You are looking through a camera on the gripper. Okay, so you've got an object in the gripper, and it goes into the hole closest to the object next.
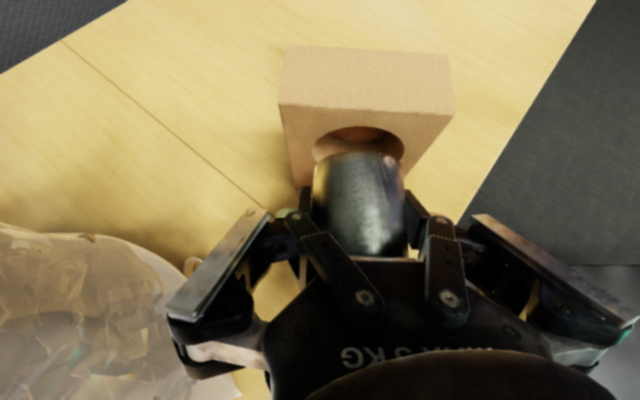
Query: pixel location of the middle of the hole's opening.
(356, 154)
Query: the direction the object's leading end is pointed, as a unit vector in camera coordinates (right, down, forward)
[0.05, -0.97, 0.24]
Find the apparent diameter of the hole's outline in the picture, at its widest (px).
92 px
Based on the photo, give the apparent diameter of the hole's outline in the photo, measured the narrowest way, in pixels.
48 px
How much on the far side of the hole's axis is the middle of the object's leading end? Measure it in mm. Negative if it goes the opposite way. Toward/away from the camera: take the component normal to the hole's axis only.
3.1
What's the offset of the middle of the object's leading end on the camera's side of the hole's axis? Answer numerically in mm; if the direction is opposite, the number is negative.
-3.1
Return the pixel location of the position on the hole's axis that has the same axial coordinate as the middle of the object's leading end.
(356, 165)
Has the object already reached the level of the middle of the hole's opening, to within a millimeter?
No
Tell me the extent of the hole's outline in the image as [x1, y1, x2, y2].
[312, 126, 404, 174]
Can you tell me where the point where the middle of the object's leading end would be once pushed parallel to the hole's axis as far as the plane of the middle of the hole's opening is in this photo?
(357, 156)
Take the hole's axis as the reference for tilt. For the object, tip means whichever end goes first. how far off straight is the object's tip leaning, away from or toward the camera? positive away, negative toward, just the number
-6°
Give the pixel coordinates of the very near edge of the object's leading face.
(357, 149)
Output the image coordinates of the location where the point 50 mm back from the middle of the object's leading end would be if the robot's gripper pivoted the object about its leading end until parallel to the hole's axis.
(356, 243)
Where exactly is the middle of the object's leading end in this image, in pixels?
(357, 167)
